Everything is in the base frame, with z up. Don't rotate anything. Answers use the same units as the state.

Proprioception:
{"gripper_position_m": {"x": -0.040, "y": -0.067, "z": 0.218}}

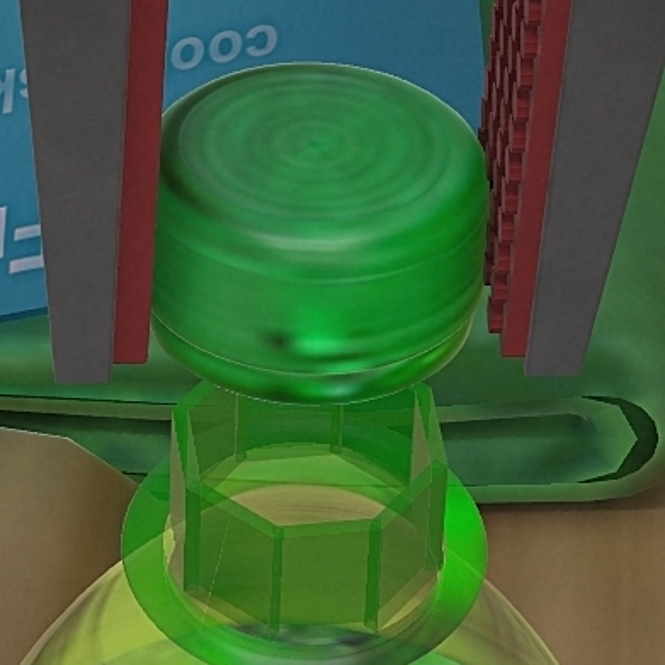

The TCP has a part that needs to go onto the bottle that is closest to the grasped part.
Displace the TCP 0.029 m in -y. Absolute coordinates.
{"x": -0.040, "y": -0.096, "z": 0.218}
